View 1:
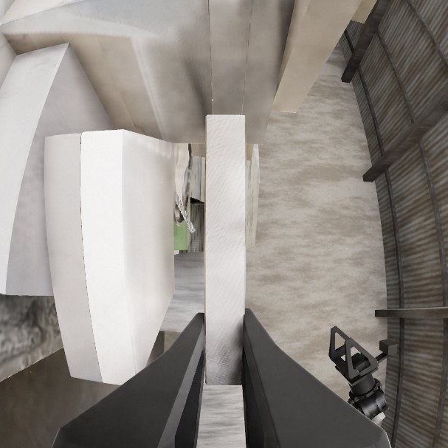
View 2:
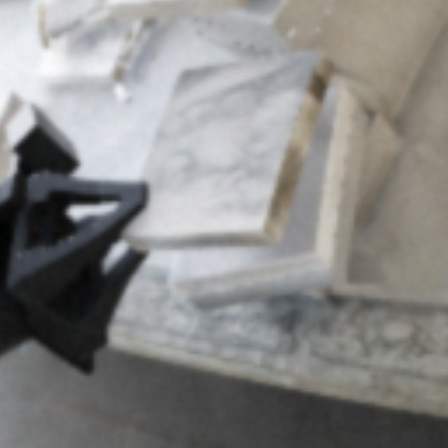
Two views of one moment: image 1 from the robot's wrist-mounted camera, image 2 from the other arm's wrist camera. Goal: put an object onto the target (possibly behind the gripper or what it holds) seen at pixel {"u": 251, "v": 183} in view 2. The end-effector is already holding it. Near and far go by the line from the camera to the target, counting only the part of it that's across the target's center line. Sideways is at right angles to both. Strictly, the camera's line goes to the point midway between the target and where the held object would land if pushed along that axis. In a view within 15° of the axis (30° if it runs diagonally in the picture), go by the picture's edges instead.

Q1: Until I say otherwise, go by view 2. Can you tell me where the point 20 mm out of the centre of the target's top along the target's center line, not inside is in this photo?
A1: (230, 162)

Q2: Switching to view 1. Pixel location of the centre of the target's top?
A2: (156, 238)

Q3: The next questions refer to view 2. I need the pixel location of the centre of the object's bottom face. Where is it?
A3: (232, 158)

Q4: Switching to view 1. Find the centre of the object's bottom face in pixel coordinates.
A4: (212, 243)

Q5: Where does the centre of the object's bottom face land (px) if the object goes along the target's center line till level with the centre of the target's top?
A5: (160, 242)

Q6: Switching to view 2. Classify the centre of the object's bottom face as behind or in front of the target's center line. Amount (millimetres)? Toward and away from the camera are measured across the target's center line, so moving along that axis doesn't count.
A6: In front, 8.1 mm

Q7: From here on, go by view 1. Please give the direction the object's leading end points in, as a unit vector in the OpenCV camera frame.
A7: [-1.00, -0.01, 0.02]

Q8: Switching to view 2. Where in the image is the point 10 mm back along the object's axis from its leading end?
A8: (221, 147)

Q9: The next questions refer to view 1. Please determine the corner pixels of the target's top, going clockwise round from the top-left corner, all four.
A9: (118, 120), (173, 143), (176, 289), (138, 388)

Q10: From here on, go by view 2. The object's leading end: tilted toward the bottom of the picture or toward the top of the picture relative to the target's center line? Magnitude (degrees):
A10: 0.0°

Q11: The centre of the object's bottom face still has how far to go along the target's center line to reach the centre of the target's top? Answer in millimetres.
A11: 26.8 mm

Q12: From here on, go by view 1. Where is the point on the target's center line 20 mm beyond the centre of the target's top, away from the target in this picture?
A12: (197, 239)

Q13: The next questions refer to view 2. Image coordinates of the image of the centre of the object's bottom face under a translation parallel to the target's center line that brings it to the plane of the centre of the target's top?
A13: (261, 187)

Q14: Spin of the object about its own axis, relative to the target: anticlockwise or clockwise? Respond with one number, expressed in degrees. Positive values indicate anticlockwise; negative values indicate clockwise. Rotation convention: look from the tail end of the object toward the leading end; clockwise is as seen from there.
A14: -9.5

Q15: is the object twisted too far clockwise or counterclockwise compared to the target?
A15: clockwise

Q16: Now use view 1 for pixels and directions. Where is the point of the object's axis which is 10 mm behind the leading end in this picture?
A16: (231, 244)

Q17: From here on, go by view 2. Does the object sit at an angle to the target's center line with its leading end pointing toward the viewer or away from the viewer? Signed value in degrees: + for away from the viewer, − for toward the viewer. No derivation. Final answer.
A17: -0.9

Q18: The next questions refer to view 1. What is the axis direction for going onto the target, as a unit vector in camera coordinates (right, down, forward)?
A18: [-1.00, -0.02, 0.01]

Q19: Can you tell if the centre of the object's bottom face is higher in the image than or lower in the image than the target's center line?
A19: Lower
